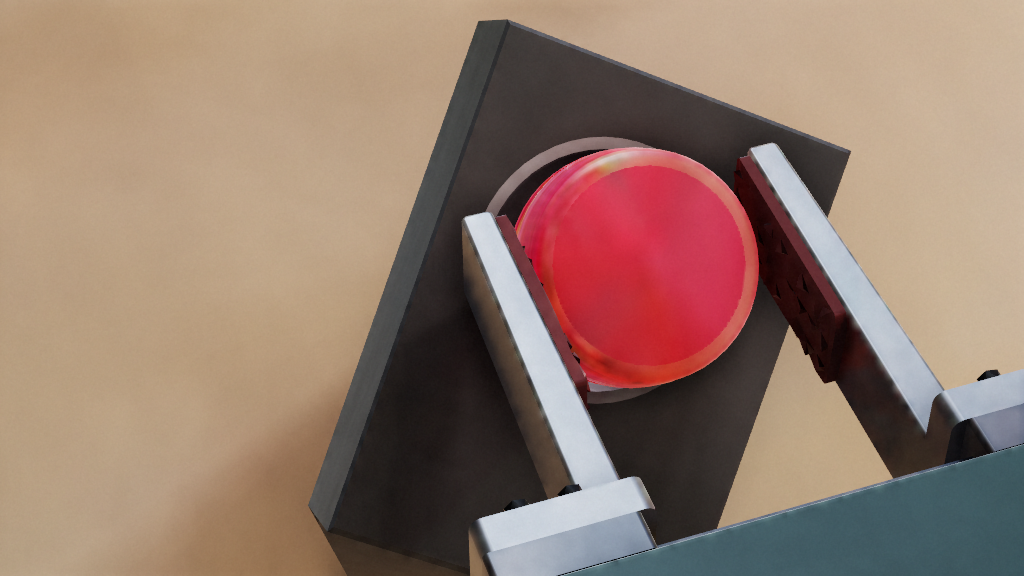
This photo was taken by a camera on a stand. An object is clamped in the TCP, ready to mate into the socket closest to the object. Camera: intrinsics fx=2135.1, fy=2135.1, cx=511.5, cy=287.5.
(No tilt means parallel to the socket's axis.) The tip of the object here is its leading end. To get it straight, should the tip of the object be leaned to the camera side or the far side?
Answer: Lean it 4° to the camera side.
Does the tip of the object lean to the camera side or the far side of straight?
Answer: It leans to the far side, by 4°.
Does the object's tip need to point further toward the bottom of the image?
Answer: No
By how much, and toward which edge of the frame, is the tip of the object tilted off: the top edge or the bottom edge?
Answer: 7° toward the bottom edge
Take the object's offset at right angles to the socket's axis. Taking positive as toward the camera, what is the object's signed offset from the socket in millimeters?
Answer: -2 mm
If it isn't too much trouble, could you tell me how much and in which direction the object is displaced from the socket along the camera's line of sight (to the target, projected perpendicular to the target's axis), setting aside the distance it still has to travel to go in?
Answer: 2 mm away from the camera
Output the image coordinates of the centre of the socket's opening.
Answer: (601, 271)
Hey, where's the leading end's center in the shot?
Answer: (622, 268)
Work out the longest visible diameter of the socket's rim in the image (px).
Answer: 244
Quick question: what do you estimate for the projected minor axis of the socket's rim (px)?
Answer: 231
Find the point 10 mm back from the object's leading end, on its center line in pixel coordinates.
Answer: (638, 266)
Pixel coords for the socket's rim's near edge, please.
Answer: (489, 232)
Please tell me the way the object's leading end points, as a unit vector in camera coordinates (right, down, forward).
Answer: [-0.21, 0.02, 0.98]
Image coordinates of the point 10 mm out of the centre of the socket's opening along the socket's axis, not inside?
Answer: (617, 277)
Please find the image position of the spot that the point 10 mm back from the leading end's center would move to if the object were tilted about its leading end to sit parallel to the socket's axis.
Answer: (639, 274)
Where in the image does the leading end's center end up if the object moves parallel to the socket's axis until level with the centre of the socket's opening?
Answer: (616, 266)
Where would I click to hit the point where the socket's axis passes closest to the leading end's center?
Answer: (606, 273)
